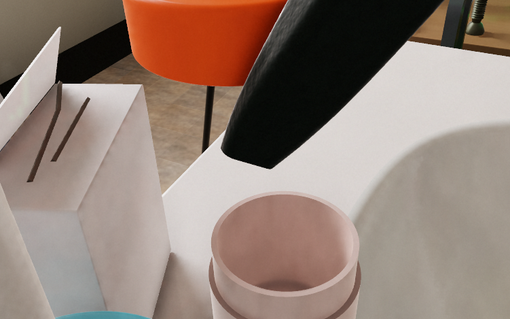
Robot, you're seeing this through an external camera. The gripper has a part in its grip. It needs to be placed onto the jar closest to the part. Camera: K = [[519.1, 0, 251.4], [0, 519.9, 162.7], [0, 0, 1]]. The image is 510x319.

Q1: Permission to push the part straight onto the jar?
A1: No. Shift the part 12.6 mm right. Then push it straight on.
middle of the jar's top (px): (284, 237)
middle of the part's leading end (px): (238, 38)
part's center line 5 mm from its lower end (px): (237, 19)
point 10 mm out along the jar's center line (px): (284, 216)
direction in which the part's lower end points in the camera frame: [0.04, 0.81, 0.58]
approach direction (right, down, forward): [0.03, 0.80, 0.59]
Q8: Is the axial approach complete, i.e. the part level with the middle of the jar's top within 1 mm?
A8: no
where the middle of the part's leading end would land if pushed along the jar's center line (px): (247, 237)
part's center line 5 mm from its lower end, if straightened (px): (237, 20)
